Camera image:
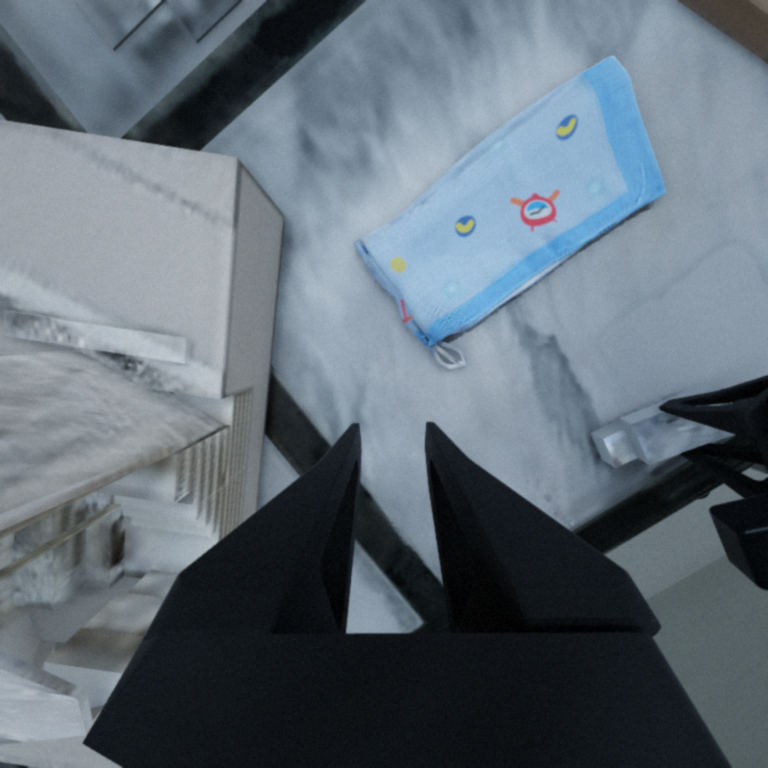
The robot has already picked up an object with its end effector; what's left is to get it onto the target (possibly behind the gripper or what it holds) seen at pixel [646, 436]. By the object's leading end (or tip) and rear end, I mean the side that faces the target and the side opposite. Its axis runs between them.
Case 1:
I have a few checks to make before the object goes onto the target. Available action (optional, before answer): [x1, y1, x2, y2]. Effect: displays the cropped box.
[540, 320, 750, 530]
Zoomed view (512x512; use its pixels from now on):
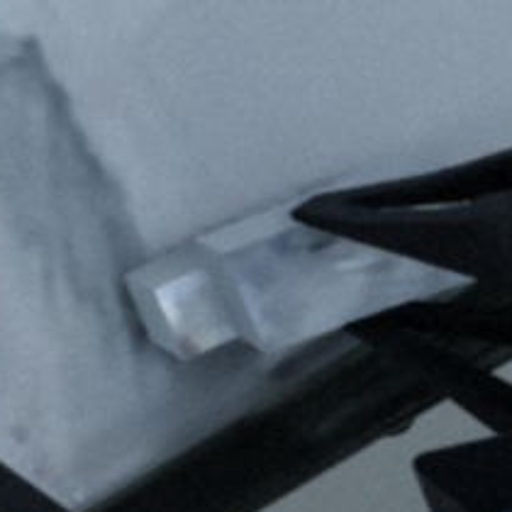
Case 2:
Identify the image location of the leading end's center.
[315, 248]
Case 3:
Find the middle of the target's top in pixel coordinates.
[258, 283]
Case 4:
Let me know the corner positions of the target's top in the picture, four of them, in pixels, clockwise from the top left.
[153, 289], [335, 203], [365, 277], [184, 361]
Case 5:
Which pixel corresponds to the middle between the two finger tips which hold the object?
[321, 259]
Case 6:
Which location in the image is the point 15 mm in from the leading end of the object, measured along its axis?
[348, 261]
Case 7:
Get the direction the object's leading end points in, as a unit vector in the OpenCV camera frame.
[0.13, -0.20, 0.97]
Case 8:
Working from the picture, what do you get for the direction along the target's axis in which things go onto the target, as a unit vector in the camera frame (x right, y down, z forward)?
[0.02, -0.15, 0.99]
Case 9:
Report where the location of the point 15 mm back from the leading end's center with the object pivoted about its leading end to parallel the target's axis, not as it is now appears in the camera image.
[354, 259]
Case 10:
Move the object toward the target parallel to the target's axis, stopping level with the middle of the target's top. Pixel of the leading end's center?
[297, 243]
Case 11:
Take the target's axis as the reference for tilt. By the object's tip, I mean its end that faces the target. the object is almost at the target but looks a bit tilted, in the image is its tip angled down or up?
its tip is angled up.
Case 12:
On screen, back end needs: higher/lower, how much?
Higher, 5°
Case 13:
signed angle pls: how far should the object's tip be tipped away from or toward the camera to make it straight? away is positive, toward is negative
-5°
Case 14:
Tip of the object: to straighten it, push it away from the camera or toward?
Toward
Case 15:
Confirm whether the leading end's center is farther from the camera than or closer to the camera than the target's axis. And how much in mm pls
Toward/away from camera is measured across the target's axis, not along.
farther, 7.3 mm
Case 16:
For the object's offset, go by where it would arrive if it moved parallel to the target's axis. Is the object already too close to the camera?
No
